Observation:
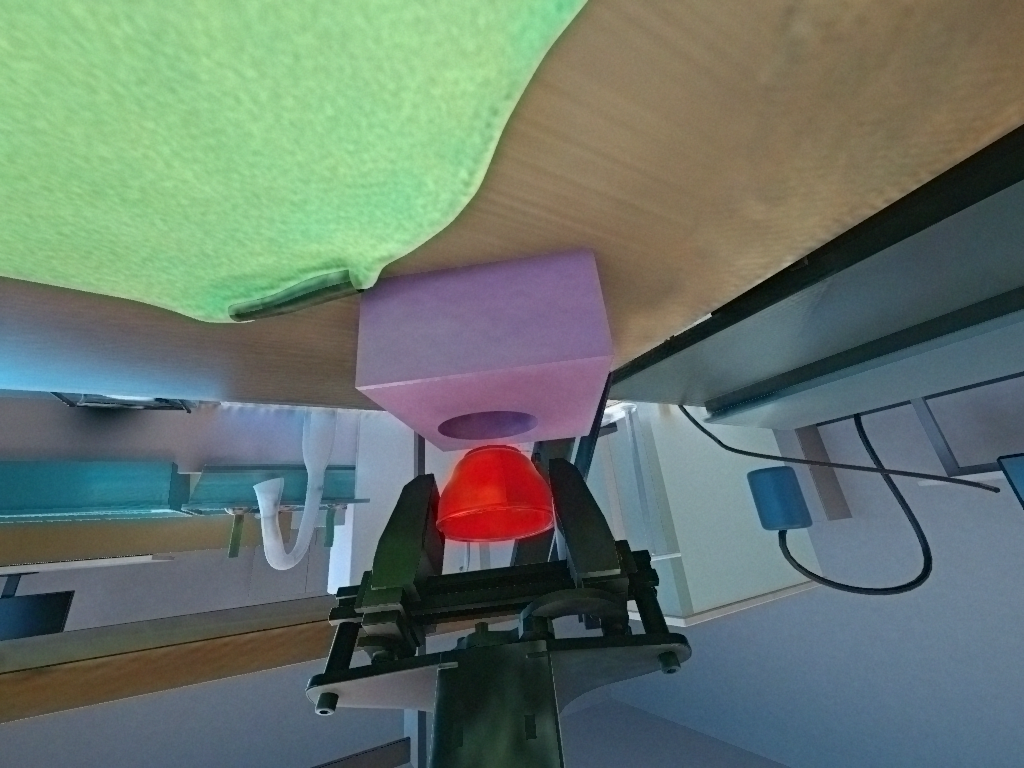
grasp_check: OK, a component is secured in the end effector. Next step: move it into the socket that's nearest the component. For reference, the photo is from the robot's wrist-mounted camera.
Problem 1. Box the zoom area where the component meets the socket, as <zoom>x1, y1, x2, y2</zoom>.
<zoom>400, 390, 590, 580</zoom>
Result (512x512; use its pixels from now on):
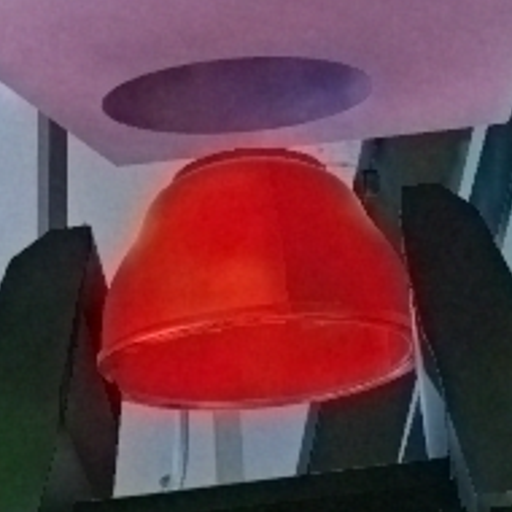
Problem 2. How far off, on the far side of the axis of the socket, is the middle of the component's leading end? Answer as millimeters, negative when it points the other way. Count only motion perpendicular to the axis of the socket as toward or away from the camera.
-3
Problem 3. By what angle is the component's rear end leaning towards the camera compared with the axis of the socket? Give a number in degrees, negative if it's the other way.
+13
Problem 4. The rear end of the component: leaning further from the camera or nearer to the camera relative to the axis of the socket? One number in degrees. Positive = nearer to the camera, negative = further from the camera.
+13
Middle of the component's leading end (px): (249, 182)
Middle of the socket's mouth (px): (239, 99)
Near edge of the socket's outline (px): (236, 57)
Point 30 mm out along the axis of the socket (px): (252, 287)
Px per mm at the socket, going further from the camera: 1.6
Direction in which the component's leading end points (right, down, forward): [-0.09, -0.82, 0.57]
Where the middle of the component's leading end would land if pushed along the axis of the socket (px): (243, 93)
